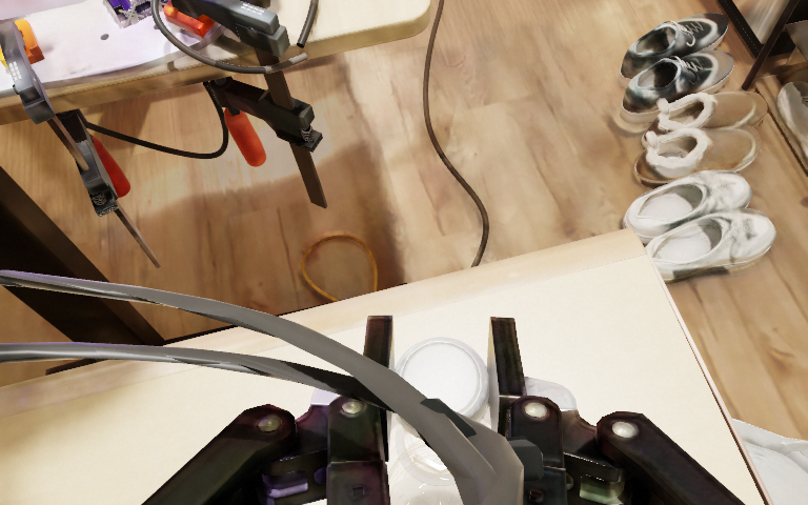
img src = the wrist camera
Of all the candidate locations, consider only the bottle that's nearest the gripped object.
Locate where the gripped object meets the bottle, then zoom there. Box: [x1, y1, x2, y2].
[300, 285, 520, 505]
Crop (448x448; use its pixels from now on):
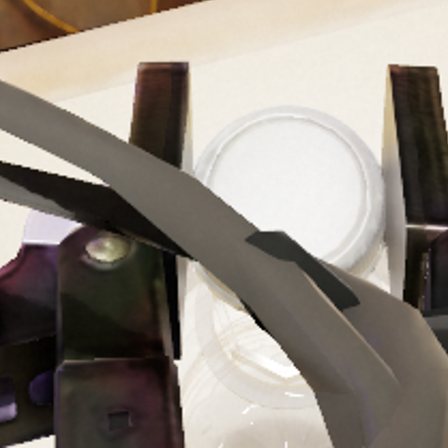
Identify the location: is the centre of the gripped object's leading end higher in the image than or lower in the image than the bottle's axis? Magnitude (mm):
higher, 4.0 mm
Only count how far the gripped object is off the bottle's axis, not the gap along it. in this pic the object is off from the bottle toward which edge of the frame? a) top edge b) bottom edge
a
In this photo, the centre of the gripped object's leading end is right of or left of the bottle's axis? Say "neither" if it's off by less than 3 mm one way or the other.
neither
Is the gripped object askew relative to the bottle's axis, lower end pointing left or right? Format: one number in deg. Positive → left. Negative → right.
1
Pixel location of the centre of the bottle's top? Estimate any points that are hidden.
[289, 296]
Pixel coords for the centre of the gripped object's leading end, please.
[285, 215]
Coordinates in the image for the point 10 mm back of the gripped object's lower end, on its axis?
[286, 195]
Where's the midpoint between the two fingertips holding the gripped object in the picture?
[285, 120]
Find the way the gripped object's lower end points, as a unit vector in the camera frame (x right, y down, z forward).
[0.03, 0.45, 0.89]
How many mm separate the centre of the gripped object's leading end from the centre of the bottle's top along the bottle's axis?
Unclear from nearly end-on: probably 26 to 51 mm. A look from the side would settle it.
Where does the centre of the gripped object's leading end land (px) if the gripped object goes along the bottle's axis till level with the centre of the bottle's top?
[285, 271]
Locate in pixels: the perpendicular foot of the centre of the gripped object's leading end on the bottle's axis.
[289, 243]
